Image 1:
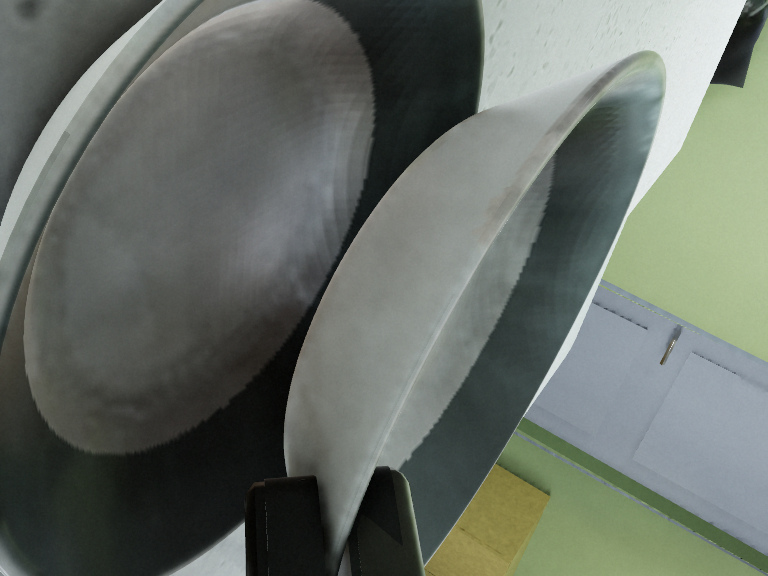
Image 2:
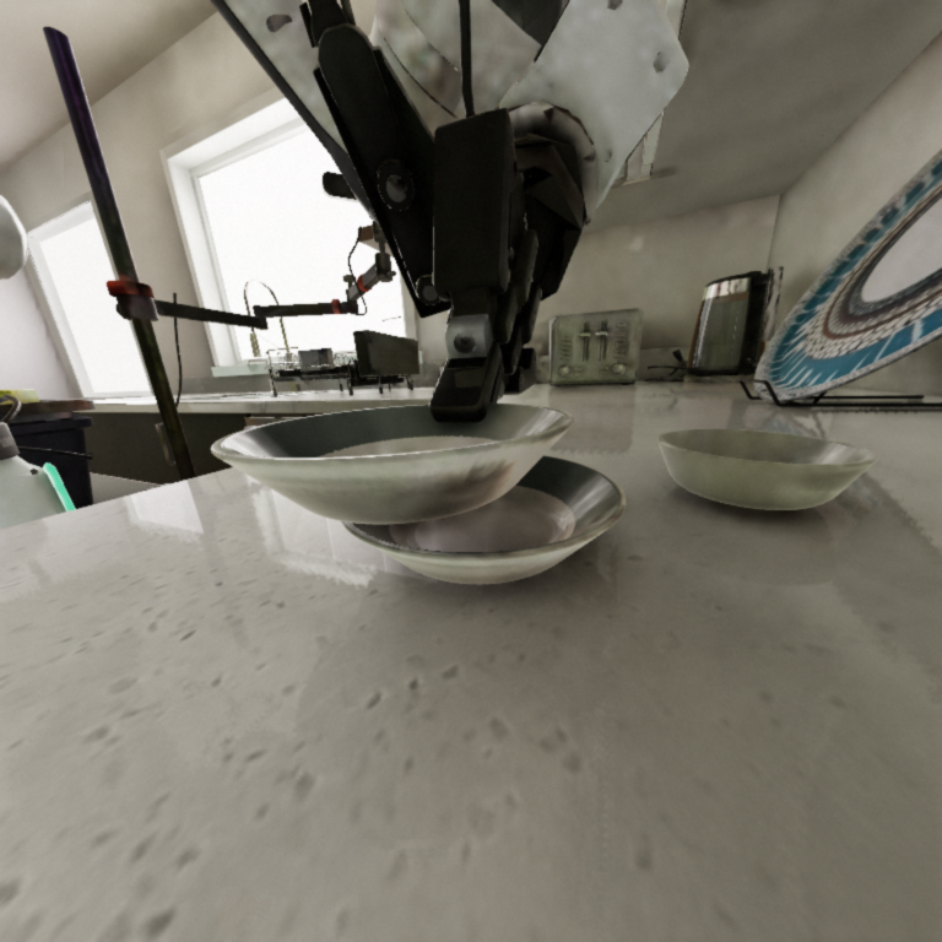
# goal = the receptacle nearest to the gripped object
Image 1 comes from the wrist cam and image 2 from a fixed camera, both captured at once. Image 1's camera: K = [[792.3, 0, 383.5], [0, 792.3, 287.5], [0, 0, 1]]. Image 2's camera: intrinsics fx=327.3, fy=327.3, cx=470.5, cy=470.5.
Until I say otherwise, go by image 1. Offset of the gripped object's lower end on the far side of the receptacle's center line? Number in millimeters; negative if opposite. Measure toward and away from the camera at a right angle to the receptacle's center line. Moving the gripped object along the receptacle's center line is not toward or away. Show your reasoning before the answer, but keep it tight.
Image 1: leading end at [397, 295], receptacle at [299, 275]
Image 2: leading end at [416, 486], receptacle at [480, 484]
Let g be the gap along the axis, d the offset away from image 1's camera, and s the offset downward in image 1
s ≈ -4.1 mm
In image 1 it looks 14.2 mm out along the axis: 0.9 g + 0.43 d + 0.01 s = 14.2
In image 2 it looks -19.2 mm across the axis (right is positive): -0.92 d - 0.4 s = -19.2
Solving: g = 5.0 mm, d = 22.7 mm
=> +22.7

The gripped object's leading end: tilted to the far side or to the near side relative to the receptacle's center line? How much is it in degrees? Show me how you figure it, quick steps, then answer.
If it were straight, the gripped object would be seen about 71° from end-on
It's seen about 72° from end-on
Its tail end leans 72 - 71 = 1° to the far side, so its leading end points to the near side
=> near side, 1 deg

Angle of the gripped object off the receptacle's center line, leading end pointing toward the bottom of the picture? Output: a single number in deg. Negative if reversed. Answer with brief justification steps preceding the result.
Leading end at [397, 295]
20 mm back along its center line: [514, 359]
If it were straight, that would be at [514, 359]
The difference has a component of 0.4 px toward the bottom of the picture
At about 7.04 px/mm, that's 0.4 / 7.04 = 0.1 mm
Its tail end leans asin(0.1 / 20) = 0° that way
=> 0
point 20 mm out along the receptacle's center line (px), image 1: [434, 351]
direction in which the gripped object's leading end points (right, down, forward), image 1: [-0.83, -0.45, 0.34]
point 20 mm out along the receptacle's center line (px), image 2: [478, 426]
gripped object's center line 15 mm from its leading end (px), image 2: [410, 436]
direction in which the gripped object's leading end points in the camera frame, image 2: [0.05, 0.96, 0.29]
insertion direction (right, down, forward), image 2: [0.05, 0.96, 0.29]
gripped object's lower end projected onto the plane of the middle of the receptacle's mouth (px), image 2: [417, 501]
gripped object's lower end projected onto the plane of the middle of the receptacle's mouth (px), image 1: [370, 281]

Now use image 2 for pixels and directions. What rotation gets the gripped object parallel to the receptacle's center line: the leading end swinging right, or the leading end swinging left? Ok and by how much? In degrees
0 deg
